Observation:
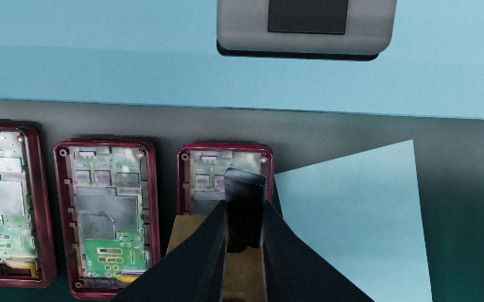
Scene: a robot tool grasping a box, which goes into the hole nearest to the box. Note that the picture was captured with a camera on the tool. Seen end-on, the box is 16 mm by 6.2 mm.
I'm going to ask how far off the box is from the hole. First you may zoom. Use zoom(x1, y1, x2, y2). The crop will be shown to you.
zoom(200, 160, 310, 270)
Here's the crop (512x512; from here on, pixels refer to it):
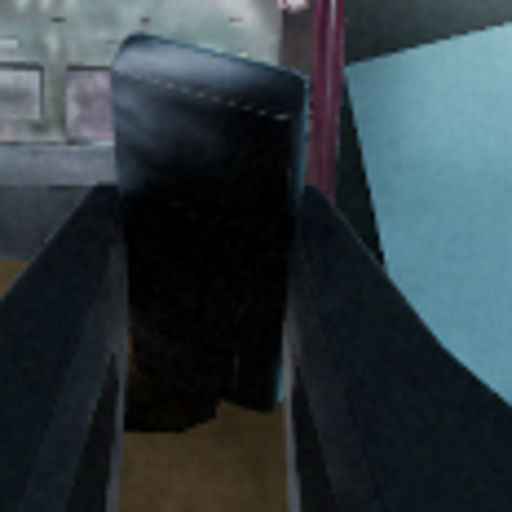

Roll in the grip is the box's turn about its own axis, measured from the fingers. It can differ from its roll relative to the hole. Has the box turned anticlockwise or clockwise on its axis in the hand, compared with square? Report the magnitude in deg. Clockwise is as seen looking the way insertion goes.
Clockwise, 19 degrees

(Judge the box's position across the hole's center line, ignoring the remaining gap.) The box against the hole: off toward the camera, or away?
toward the camera

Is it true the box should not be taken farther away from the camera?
No

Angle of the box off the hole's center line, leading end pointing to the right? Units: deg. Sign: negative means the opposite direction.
1

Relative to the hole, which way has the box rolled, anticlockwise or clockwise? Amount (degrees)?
Clockwise, 18 degrees

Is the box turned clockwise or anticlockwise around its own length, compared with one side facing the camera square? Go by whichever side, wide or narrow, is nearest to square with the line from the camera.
Clockwise

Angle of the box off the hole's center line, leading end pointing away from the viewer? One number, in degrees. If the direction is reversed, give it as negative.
0
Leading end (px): (207, 377)
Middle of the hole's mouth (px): (131, 392)
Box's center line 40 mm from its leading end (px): (208, 117)
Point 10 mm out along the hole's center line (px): (128, 340)
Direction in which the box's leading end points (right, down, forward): [0.01, 0.75, 0.66]
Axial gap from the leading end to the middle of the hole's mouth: 4 mm
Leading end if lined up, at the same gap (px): (130, 371)
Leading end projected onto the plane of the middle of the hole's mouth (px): (207, 397)
